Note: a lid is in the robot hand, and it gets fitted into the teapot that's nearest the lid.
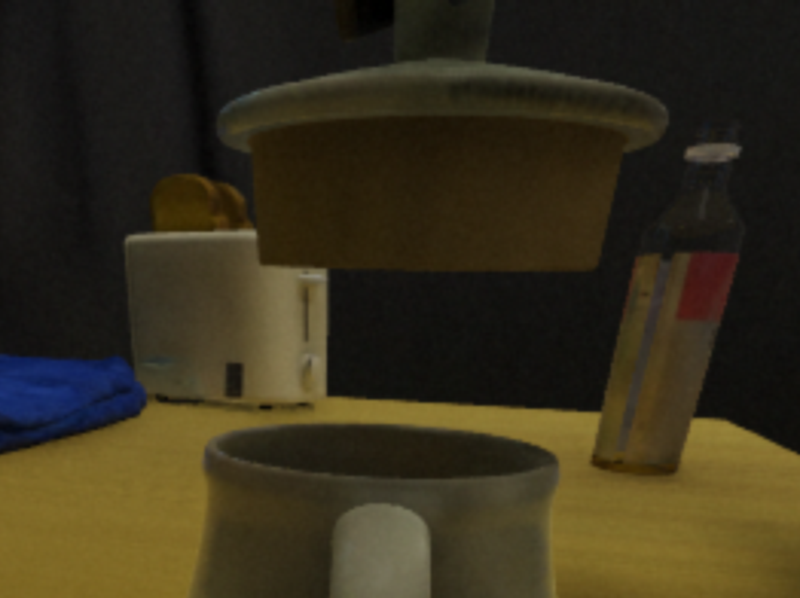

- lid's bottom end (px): [424, 267]
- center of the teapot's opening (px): [380, 445]
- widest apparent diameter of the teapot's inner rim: 331 px
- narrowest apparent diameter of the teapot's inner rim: 53 px
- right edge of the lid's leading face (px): [592, 269]
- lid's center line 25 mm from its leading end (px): [441, 46]
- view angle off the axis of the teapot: 82 deg
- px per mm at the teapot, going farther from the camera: 0.9
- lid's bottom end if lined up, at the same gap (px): [392, 265]
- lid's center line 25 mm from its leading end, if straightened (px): [442, 50]
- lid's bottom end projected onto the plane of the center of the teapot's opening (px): [408, 446]

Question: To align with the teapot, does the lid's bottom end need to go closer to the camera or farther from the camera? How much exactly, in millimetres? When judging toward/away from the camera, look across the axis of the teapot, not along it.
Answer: Unclear from this view: somewhere between 3.0 mm closer and 11.0 mm farther. A closer look or another angle would help.

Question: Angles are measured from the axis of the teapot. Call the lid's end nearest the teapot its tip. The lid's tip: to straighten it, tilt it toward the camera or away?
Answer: Toward, by 4°.

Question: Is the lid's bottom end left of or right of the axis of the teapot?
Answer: right

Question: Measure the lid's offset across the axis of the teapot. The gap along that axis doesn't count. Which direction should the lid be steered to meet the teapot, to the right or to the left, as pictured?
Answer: It should be steered to the left.

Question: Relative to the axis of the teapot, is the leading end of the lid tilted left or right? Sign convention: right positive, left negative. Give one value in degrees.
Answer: 1

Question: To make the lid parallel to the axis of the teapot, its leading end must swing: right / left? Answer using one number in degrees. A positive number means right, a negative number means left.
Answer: -1
